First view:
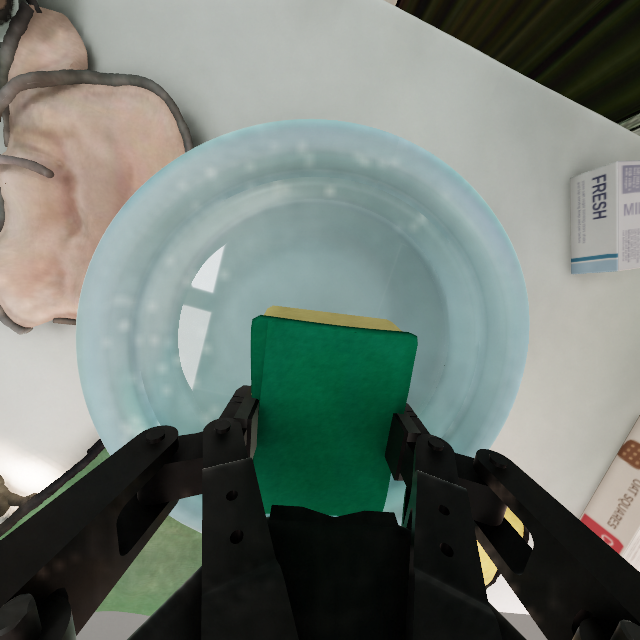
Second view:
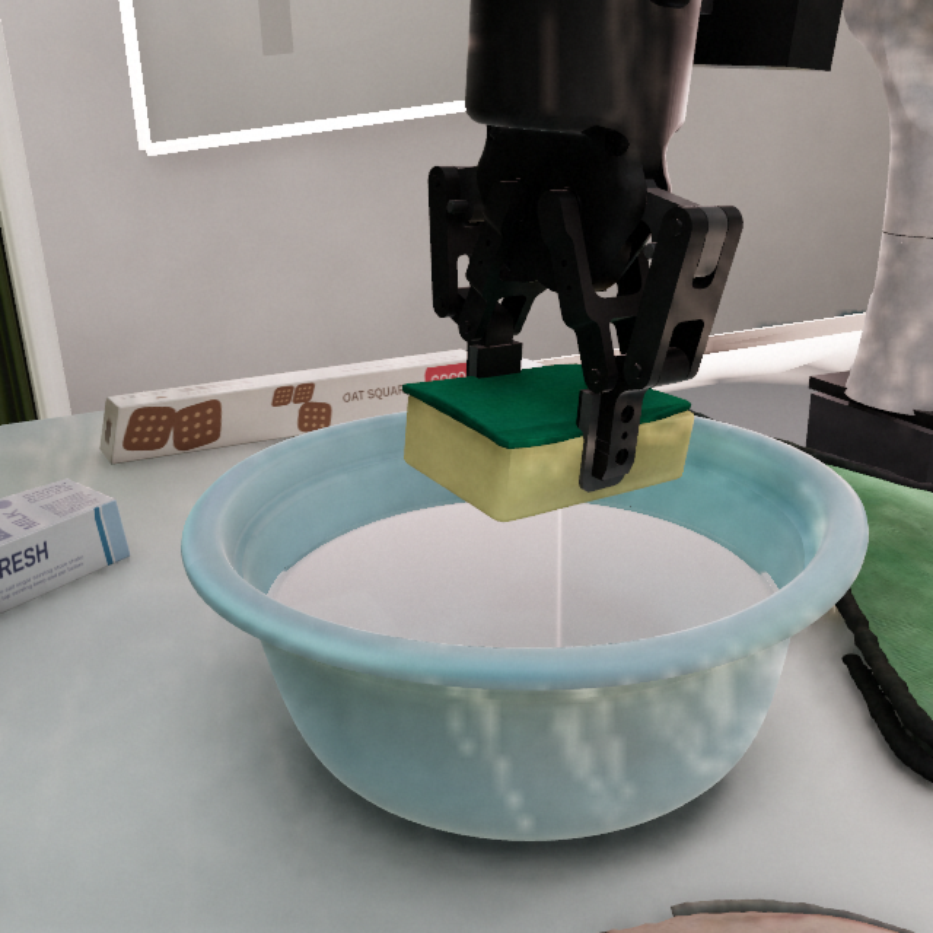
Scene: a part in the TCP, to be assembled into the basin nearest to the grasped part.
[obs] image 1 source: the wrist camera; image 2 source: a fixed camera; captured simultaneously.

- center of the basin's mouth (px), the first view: [320, 360]
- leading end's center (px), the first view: [321, 394]
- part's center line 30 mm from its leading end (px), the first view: [322, 432]
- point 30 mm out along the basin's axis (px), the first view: [327, 380]
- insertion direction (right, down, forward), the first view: [-0.11, -0.20, 0.97]
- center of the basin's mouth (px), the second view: [519, 534]
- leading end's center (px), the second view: [542, 470]
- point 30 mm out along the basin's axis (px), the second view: [519, 463]
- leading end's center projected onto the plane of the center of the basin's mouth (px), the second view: [542, 528]
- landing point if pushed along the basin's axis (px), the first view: [317, 375]

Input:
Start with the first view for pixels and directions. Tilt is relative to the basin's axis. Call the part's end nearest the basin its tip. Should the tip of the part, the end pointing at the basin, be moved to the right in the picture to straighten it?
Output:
No

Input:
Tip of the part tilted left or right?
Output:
Right

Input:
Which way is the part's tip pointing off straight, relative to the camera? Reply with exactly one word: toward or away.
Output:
toward

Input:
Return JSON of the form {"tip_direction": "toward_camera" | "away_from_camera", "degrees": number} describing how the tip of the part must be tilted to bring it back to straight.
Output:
{"tip_direction": "away_from_camera", "degrees": 1.9}

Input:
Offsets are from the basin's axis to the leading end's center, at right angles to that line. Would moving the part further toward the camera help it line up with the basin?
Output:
Yes

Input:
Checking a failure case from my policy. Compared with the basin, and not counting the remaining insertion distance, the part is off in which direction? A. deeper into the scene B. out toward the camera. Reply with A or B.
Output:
A
